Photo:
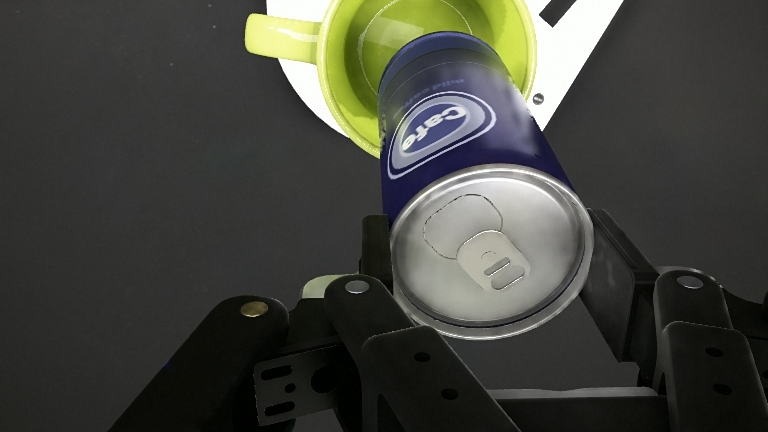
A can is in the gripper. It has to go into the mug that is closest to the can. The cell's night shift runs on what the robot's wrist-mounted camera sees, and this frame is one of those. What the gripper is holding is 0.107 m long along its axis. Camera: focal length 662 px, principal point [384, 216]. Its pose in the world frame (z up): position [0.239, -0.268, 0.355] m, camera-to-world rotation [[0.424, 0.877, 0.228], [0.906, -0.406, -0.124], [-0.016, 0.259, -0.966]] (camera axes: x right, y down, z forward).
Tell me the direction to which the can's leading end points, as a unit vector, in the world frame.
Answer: [-0.28, 0.08, -0.96]

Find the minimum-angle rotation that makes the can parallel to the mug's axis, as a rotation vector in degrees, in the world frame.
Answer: [-5, -16, 0]

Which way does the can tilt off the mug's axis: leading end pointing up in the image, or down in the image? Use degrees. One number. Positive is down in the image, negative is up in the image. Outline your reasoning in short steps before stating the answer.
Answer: Leading end at [443, 96]
50 mm back along its center line: [460, 155]
If it were straight, that would be at [455, 110]
The difference has a component of 46.8 px down in the image
At about 3.24 px/mm, that's 46.8 / 3.24 = 14.4 mm
Its back end leans asin(14.4 / 50) = 17° that way, so its leading end points up in the image
=> -17

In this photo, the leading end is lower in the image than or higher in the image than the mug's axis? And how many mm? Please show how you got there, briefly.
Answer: Leading end at [443, 96], mug at [426, 60]
Gap along the axis ≈ 8.6 mm
Pushed straight in, it lands at [442, 94]
Its miss has a component of 33.8 px down in the image
Scale that way ≈ 2.64 px/mm
Offset = 33.8 / 2.64 = 12.8 mm
=> 12.8 mm lower

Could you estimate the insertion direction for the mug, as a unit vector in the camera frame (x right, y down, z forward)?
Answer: [0.02, -0.26, 0.97]

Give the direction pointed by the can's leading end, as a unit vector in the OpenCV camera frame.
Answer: [-0.03, -0.53, 0.85]

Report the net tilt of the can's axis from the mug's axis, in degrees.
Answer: 17
